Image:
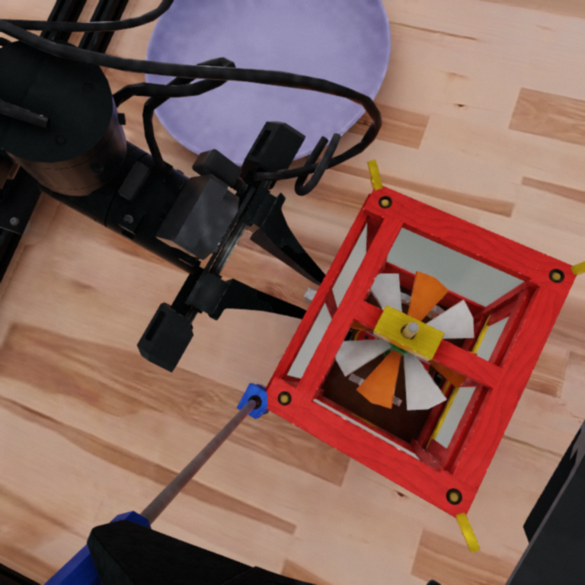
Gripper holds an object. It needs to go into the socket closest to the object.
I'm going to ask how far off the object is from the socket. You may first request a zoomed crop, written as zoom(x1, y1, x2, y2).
zoom(210, 370, 310, 470)
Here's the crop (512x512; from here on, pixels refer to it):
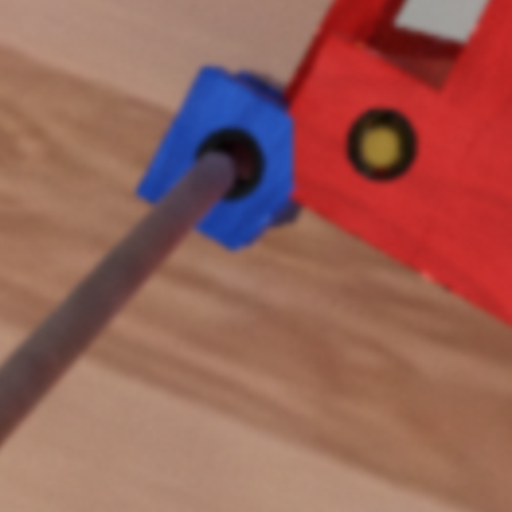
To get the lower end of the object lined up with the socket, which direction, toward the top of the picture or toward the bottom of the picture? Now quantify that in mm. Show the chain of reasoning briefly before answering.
Leading end at (223, 163), socket at (229, 164)
Gap along the axis ≈ 3.6 mm
Pushed straight in, it lands at (230, 162)
Its miss has a component of 1.6 px toward the top of the picture
Scale that way ≈ 9.29 px/mm
Offset = 1.6 / 9.29 = 0.2 mm
So: 0.2 mm down
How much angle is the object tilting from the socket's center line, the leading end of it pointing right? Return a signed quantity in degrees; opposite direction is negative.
1
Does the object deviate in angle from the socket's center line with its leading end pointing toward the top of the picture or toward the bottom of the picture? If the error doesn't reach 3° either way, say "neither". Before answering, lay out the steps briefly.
Leading end at (223, 163)
50 mm back along its center line: (81, 317)
If it were straight, that would be at (92, 181)
The difference has a component of 137.9 px toward the bottom of the picture
At about 11.73 px/mm, that's 137.9 / 11.73 = 11.8 mm
Its tail end leans asin(11.8 / 50) = 14° that way, so its leading end points toward the top of the picture
So: up
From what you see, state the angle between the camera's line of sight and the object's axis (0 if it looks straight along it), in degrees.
21
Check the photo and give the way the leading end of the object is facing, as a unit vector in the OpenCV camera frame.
[0.17, -0.03, 0.99]
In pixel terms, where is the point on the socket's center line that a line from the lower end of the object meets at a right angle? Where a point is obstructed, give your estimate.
(222, 165)
